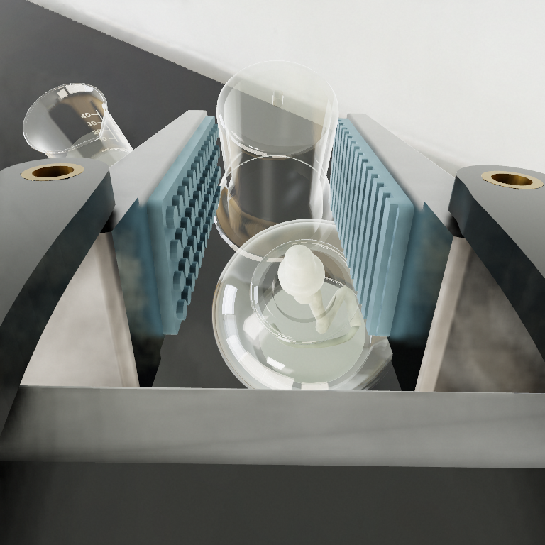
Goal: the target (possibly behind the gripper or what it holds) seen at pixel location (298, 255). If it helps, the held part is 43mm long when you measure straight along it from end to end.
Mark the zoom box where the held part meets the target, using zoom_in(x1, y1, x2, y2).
zoom_in(180, 120, 370, 310)
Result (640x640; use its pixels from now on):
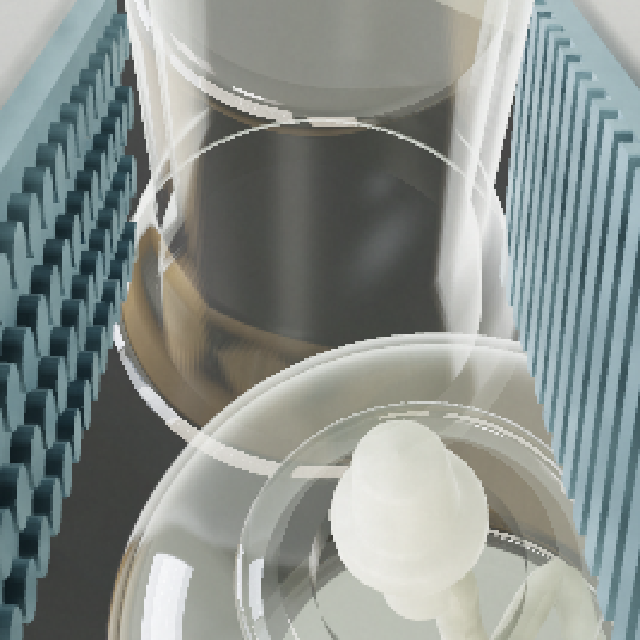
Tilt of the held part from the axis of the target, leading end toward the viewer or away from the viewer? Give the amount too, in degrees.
2 degrees away
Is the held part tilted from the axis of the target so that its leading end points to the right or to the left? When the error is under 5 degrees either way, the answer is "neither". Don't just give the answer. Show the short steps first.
Leading end at (319, 295)
30 mm back along its center line: (326, 58)
If it were straight, that would be at (262, 58)
The difference has a component of 61.9 px to the right
At about 15.56 px/mm, that's 61.9 / 15.56 = 4.0 mm
Its top leans asin(4.0 / 30) = 8° that way, so its leading end points to the left
=> Left
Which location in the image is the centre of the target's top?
(398, 455)
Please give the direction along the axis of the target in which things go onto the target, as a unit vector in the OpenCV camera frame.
[0.13, 0.37, 0.92]
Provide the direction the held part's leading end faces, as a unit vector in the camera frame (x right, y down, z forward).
[-0.01, 0.37, 0.93]
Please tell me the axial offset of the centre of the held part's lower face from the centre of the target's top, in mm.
33.1
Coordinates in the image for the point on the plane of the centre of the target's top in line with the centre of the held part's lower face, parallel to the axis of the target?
(357, 457)
